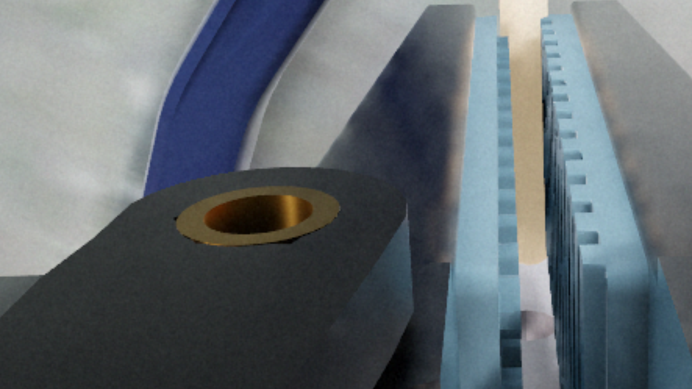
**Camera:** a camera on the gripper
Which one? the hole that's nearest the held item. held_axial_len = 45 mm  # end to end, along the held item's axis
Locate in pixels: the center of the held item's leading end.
(529,260)
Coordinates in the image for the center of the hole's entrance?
(526,325)
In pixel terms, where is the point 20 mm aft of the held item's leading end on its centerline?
(525,63)
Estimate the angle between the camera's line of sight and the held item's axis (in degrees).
69 degrees
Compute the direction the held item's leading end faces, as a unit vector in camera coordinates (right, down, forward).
[0.03, 0.95, 0.30]
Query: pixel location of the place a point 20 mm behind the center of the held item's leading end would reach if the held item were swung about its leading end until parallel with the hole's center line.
(528,66)
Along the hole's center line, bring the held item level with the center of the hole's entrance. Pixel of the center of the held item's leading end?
(530,337)
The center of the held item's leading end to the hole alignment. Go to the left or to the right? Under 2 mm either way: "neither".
neither
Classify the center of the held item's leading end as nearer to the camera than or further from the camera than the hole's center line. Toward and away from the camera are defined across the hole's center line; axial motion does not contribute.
Nearer
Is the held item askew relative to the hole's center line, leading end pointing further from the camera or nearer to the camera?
Nearer
